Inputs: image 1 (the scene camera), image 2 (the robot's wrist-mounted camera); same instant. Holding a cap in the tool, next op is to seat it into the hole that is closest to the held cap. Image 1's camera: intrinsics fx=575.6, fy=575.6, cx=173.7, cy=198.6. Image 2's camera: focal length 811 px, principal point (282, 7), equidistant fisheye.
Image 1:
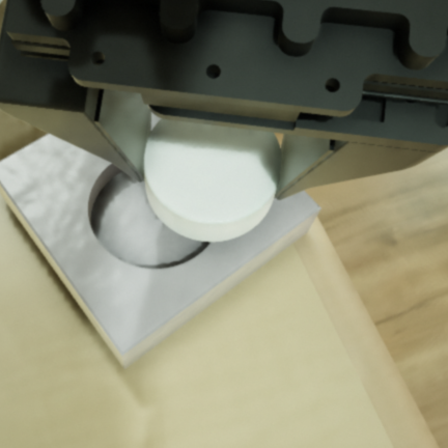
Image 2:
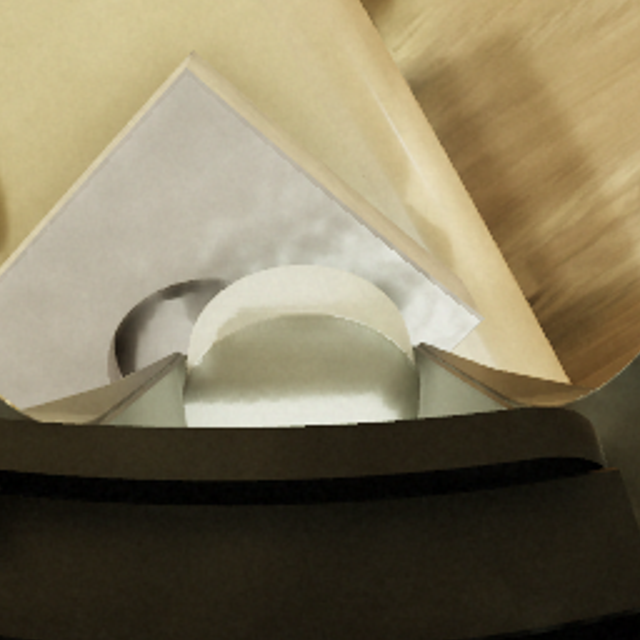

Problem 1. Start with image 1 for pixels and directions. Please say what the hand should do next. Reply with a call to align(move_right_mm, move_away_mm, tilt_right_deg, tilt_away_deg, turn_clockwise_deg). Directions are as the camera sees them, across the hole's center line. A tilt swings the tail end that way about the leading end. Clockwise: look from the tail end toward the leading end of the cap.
align(-18.0, -7.5, 2, 5, 0)

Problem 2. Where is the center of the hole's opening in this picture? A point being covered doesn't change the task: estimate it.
(155, 205)

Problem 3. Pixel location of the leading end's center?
(210, 180)

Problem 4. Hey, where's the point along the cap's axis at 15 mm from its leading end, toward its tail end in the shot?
(212, 160)

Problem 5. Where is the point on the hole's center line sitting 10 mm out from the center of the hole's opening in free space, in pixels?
(155, 192)

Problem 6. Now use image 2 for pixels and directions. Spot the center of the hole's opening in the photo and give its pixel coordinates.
(216, 374)

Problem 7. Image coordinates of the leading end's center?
(300, 357)

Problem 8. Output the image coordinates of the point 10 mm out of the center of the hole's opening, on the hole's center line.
(214, 400)

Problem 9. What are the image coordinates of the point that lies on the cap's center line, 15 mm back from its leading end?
(302, 404)

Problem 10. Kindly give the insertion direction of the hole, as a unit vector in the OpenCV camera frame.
[-0.04, -0.11, 0.99]

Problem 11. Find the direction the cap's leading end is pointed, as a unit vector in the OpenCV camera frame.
[-0.01, -0.20, 0.98]

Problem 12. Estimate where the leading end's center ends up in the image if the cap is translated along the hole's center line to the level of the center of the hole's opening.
(297, 338)

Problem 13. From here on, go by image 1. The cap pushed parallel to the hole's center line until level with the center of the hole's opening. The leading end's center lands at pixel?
(208, 192)

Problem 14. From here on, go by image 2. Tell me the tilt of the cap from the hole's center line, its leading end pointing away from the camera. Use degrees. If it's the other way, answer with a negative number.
-5

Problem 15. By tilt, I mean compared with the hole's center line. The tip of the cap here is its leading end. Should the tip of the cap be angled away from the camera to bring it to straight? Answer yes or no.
yes
